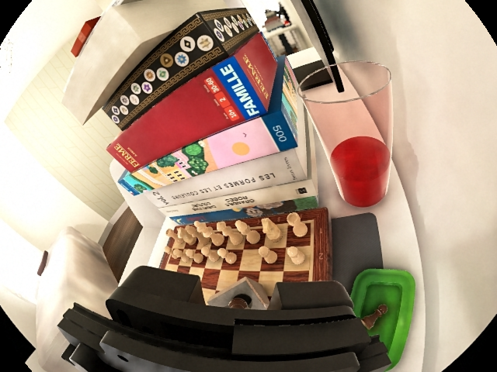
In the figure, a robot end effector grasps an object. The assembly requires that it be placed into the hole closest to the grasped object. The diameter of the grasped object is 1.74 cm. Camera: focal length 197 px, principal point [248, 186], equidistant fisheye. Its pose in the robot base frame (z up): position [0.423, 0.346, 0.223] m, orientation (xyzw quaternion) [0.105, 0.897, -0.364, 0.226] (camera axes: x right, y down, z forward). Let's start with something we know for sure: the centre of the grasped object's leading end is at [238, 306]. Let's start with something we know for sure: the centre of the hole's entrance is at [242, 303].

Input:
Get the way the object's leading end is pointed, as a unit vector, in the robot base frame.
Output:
[0.43, -0.47, -0.77]
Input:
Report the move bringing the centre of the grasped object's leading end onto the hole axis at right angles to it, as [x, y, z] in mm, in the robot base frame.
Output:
[-4.1, -2.4, -0.9]
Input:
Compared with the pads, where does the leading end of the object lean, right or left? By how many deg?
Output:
Can't tell exactly from this view: probably between 32° left and 6° right. I'd look again from closer, or from another side.
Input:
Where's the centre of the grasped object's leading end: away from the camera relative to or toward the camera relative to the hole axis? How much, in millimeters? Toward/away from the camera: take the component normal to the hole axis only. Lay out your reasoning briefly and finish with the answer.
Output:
Leading end at [238, 306], hole at [242, 303]
Gap along the axis ≈ 2.2 mm
Pushed straight in, it lands at [238, 305]
Its miss has a component of 2.9 px away from the camera
Scale that way ≈ 0.97 px/mm
Offset = 2.9 / 0.97 = 3.0 mm
So: Away, 3.0 mm
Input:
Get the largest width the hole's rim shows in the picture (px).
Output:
20 px
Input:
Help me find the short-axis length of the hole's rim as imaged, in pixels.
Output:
18 px
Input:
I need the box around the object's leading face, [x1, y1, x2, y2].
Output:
[228, 297, 247, 314]
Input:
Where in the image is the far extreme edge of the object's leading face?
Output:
[237, 314]
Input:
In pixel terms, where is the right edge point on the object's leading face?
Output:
[247, 306]
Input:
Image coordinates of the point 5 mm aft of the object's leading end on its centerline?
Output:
[237, 308]
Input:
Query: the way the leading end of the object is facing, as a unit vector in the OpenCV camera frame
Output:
[-0.02, 0.29, 0.96]
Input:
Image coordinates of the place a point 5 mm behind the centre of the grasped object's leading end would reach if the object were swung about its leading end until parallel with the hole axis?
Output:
[237, 308]
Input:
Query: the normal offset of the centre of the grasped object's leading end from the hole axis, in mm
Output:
4.8 mm
